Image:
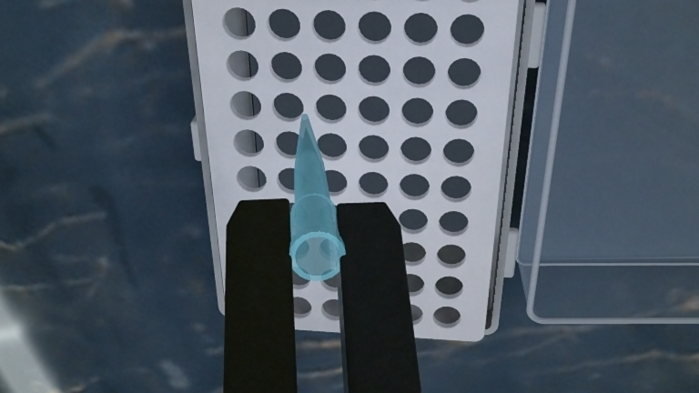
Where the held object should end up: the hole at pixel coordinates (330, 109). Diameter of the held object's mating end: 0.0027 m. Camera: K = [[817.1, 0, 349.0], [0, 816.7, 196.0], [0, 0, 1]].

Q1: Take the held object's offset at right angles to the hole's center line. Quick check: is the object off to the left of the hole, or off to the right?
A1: It's off to the left.
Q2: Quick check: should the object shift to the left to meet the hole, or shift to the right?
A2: It should shift to the right.
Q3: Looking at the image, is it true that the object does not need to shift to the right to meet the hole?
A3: No
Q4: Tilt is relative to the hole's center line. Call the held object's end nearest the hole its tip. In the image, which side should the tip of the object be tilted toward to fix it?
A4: Right
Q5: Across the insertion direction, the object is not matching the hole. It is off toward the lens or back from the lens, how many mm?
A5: Back from the lens, 2.2 mm.
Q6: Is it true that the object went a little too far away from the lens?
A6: Yes
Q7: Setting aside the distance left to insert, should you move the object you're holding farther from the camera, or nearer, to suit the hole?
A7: Nearer
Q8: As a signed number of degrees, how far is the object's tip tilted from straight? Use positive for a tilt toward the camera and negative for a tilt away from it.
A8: -10°
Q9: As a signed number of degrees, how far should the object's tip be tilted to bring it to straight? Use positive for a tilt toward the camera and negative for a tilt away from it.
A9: +10°
